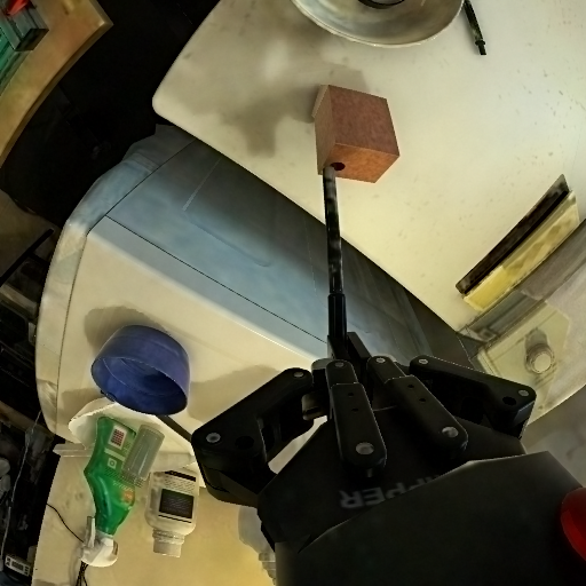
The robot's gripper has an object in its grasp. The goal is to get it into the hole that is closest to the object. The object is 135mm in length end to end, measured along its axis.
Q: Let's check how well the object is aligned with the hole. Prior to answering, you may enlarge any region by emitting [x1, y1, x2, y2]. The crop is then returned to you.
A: [280, 120, 400, 240]
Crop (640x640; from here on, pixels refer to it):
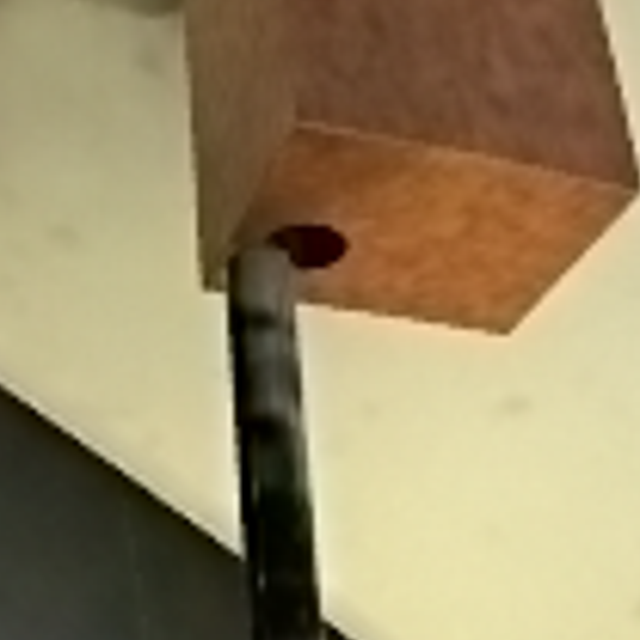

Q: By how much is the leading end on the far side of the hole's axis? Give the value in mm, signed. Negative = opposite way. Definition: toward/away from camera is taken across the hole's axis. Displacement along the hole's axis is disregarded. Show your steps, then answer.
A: Leading end at [257, 257], hole at [304, 247]
Gap along the axis ≈ 3.9 mm
Pushed straight in, it lands at [255, 232]
Its miss has a component of 18.2 px to the near side
Scale that way ≈ 4.31 px/mm
Offset = 18.2 / 4.31 = 4.2 mm
=> -4.2

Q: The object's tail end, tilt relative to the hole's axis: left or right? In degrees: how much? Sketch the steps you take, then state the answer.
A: Leading end at [257, 257]
50 mm back along its center line: [286, 630]
If it were straight, that would be at [280, 630]
The difference has a component of 5.8 px right
At about 8.95 px/mm, that's 5.8 / 8.95 = 0.6 mm
Its tail end leans asin(0.6 / 50) = 1° that way, so its leading end points left
=> Right, 1 degree

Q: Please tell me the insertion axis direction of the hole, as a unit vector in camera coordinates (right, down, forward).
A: [-0.01, -0.99, 0.16]

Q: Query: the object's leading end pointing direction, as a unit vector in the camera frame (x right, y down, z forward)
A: [-0.02, -0.99, 0.16]
